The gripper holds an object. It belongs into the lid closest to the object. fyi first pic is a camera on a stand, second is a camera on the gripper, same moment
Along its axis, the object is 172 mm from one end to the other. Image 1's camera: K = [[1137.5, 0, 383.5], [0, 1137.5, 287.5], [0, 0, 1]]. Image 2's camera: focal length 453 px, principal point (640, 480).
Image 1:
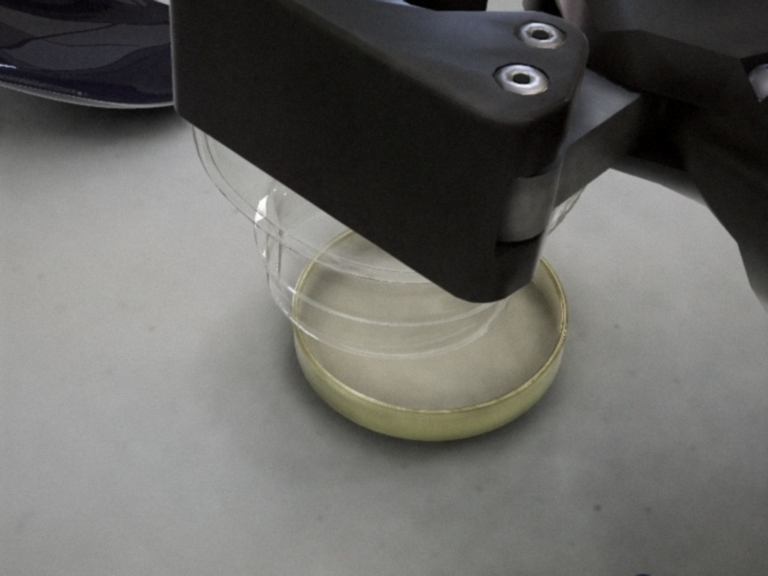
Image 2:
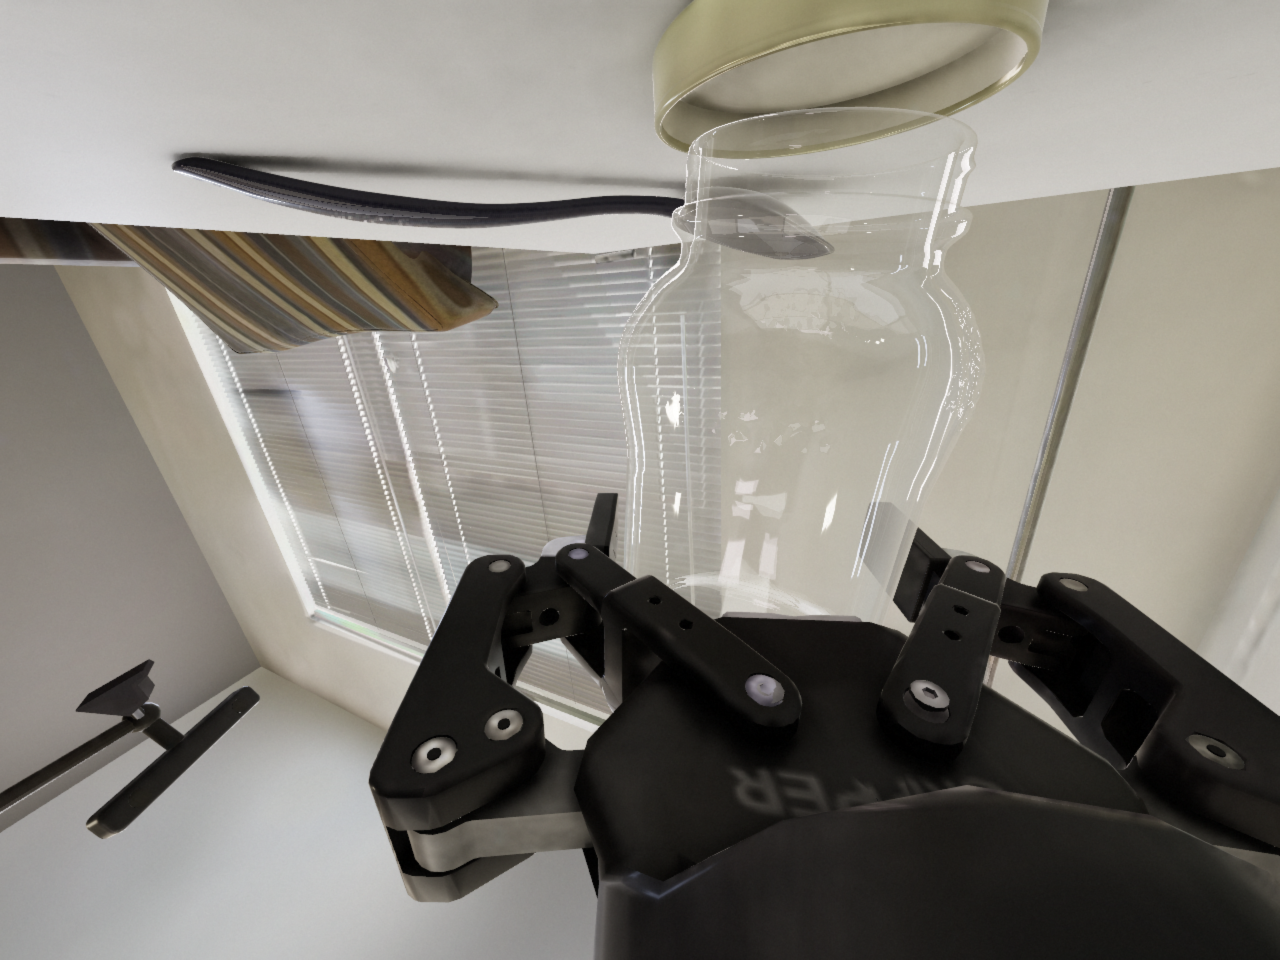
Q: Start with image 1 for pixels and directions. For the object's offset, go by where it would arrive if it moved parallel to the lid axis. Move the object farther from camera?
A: No
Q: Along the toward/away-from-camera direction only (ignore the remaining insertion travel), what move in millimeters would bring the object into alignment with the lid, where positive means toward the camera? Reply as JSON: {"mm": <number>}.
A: {"mm": 5.3}
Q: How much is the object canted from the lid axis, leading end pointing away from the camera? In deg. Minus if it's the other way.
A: -5.5
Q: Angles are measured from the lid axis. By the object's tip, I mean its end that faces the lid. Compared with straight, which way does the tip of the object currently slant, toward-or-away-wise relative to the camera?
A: Toward the camera
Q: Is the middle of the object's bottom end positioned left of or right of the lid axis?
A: left
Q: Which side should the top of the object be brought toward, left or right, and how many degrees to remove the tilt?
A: Left, 3.9°
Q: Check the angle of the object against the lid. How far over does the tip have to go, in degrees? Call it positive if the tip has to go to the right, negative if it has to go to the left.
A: +3.9°
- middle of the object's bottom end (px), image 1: (389, 275)
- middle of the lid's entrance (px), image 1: (429, 304)
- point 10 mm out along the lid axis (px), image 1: (430, 274)
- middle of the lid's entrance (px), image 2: (821, 111)
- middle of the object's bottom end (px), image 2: (821, 149)
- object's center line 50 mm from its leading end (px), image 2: (782, 376)
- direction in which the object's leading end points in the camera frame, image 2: [0.04, -0.91, -0.41]
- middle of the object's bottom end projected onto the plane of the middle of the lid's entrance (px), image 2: (822, 127)
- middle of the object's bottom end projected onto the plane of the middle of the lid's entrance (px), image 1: (389, 287)
